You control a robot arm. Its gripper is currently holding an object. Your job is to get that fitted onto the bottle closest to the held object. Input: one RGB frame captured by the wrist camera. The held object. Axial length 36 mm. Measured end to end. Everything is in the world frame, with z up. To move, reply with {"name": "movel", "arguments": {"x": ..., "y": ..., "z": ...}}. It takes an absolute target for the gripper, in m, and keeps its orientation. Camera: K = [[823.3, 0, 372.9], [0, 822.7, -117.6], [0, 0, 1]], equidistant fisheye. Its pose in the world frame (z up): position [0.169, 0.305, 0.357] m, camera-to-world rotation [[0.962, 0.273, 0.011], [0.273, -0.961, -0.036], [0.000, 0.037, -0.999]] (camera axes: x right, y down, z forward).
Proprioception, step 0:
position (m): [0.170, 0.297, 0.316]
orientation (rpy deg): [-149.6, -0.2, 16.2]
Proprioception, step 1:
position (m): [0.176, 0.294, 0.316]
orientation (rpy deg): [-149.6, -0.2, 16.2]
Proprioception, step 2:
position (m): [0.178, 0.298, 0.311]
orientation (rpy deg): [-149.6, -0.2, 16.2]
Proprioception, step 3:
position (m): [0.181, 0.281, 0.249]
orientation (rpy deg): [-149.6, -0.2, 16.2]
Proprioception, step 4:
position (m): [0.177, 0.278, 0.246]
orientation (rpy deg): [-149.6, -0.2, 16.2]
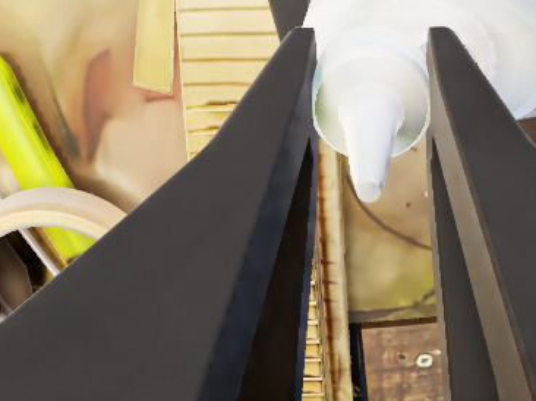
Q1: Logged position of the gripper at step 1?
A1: [0.176, 0.294, 0.316]
